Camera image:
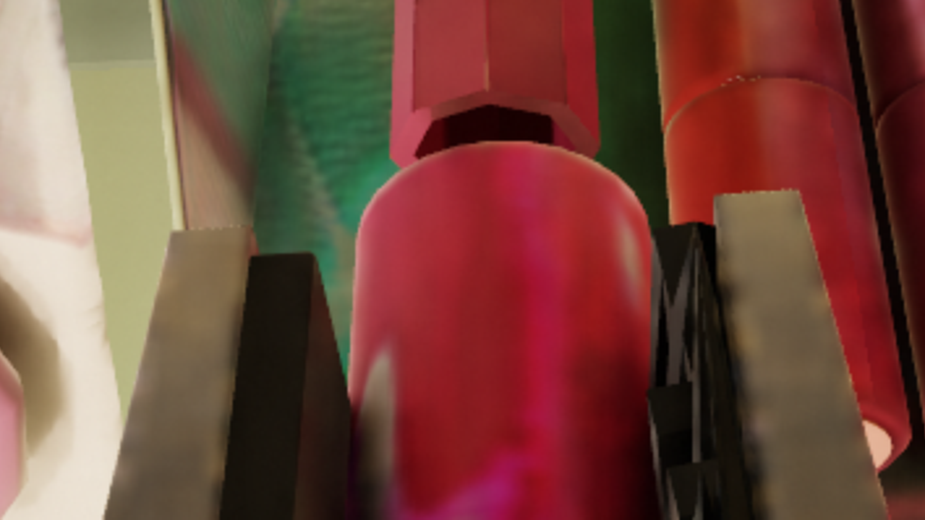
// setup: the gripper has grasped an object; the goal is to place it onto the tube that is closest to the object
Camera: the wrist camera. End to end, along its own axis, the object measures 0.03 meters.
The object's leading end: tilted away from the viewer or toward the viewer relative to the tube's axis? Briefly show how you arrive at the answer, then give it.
If it were straight, the object would be seen about 59° from end-on
It's seen about 47° from end-on
Its back end leans 59 - 47 = 12° toward the viewer, so its leading end points away from the viewer
So: away
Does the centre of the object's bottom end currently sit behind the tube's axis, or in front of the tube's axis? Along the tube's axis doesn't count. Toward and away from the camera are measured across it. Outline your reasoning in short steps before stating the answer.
Leading end at (503, 241), tube at (493, 151)
Gap along the axis ≈ 7.7 mm
Pushed straight on, it lands at (501, 132)
Its miss has a component of 19.3 px toward the viewer
Scale that way ≈ 9.26 px/mm
Offset = 19.3 / 9.26 = 2.1 mm
So: in front
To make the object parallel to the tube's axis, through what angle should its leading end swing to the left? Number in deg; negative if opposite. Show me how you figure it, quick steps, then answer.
Leading end at (503, 241)
10 mm back along its center line: (507, 378)
If it were straight, that would be at (505, 399)
The difference has a component of 1.7 px to the right
At about 18.49 px/mm, that's 1.7 / 18.49 = 0.1 mm
Its back end leans asin(0.1 / 10) = 1° that way, so its leading end points to the left
So: -1
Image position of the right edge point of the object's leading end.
(650, 239)
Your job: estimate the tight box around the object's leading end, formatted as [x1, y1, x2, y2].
[357, 136, 649, 335]
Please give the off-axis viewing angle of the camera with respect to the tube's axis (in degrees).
56 degrees
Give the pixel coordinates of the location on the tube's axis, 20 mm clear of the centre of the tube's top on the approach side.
(496, 455)
